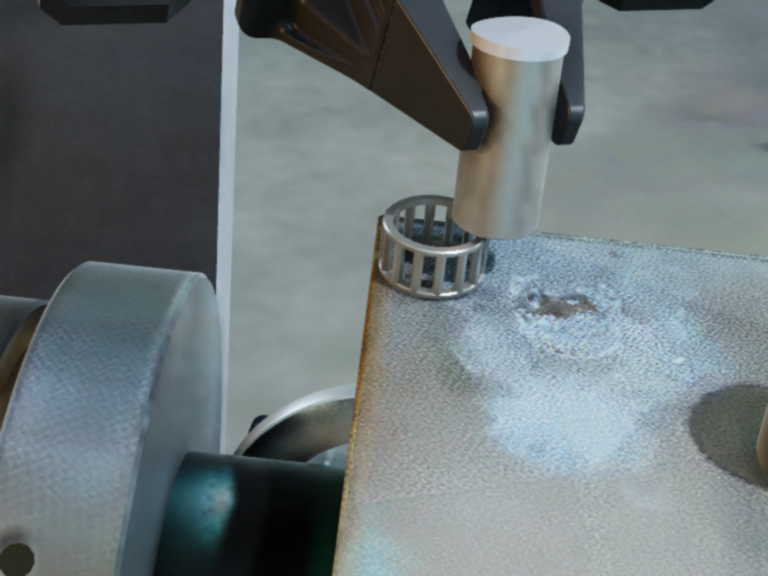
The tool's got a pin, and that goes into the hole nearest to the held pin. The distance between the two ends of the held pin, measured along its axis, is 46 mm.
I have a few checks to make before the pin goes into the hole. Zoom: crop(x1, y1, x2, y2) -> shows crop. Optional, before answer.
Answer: crop(350, 10, 730, 390)
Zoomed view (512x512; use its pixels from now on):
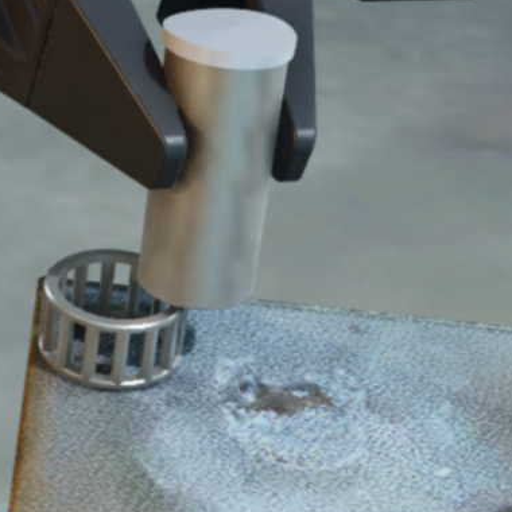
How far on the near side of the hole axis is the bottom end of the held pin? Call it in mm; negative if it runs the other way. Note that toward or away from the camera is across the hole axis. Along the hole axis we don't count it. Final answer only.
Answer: -2
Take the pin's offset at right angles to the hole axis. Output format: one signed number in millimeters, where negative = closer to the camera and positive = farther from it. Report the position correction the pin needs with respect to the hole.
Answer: -2
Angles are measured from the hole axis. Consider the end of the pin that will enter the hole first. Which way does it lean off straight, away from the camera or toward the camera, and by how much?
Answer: Toward the camera, 6°
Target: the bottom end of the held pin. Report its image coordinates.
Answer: (194, 285)
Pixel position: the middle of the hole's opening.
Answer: (117, 286)
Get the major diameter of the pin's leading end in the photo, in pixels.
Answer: 116
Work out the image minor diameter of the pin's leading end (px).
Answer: 50
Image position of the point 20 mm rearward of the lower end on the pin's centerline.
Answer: (209, 177)
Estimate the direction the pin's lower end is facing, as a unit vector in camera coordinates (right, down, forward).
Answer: [-0.09, 0.87, 0.48]
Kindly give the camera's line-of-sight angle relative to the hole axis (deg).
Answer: 58
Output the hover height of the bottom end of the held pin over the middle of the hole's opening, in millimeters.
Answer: 1
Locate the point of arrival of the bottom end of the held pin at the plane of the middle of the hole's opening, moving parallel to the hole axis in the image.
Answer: (193, 290)
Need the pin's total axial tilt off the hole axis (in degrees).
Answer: 6
